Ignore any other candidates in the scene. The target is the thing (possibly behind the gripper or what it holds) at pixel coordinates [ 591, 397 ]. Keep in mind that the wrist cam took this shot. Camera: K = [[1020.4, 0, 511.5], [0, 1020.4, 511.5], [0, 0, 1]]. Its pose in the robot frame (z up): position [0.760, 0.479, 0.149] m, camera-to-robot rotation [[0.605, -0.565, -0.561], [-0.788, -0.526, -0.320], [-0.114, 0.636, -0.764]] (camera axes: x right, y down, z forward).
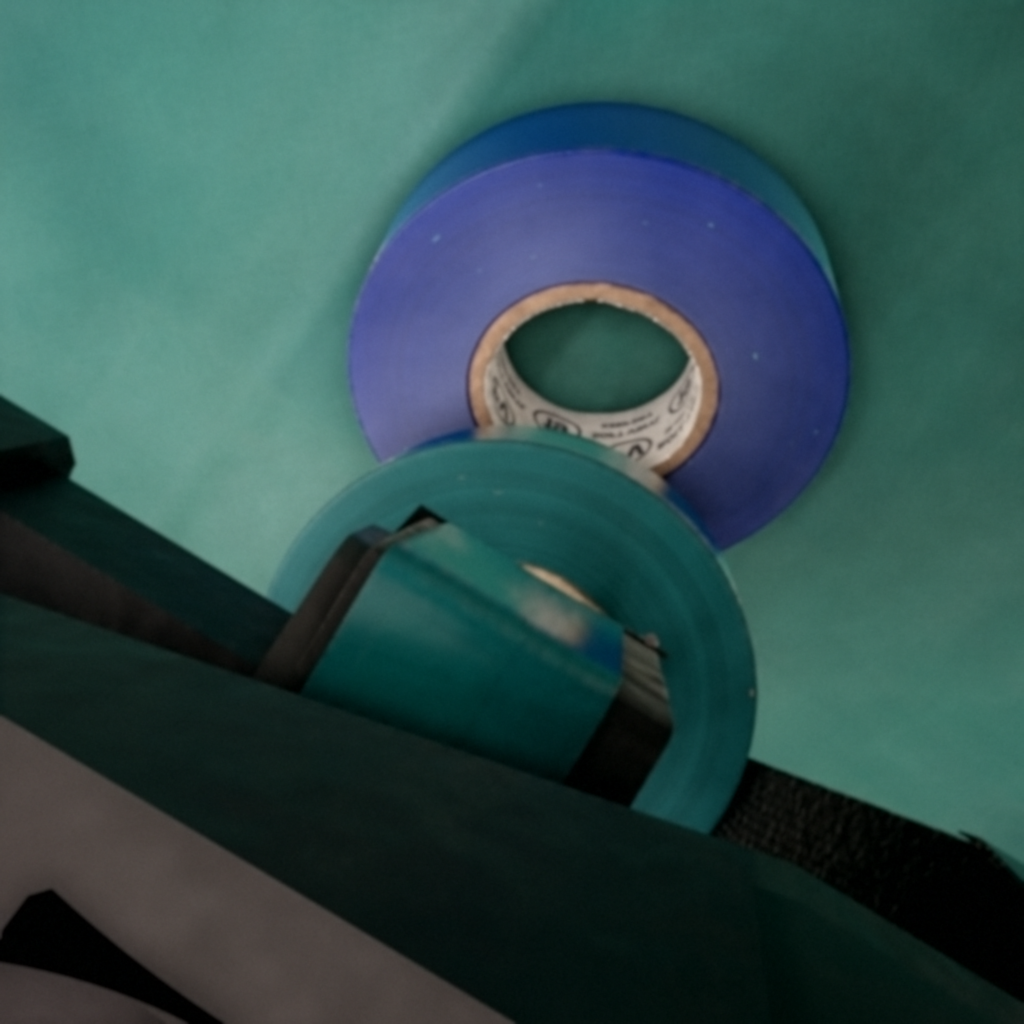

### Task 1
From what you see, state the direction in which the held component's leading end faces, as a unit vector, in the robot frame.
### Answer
[-0.37, -0.31, -0.88]
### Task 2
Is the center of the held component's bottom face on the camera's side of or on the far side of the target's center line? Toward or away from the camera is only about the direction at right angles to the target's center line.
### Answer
Far side
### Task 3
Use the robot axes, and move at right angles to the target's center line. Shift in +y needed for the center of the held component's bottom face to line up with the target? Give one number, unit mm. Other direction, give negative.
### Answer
+12.9
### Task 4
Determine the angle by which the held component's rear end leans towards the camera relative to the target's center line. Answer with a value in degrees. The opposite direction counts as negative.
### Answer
+28
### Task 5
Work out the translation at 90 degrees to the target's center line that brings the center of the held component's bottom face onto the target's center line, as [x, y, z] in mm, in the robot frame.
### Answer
[32.0, 12.9, 0.0]
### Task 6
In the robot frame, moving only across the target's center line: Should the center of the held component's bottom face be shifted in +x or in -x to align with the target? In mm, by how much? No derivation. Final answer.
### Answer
32.0 mm +x
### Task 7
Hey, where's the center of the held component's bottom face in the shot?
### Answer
x=514, y=649
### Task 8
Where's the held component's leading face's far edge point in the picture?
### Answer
x=482, y=851
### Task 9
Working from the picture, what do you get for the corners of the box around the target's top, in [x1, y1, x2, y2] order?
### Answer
[347, 150, 850, 576]
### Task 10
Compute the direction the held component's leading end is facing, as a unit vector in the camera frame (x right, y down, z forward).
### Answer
[0.12, -0.19, 0.97]
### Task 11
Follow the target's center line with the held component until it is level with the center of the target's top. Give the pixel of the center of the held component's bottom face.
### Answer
x=528, y=556
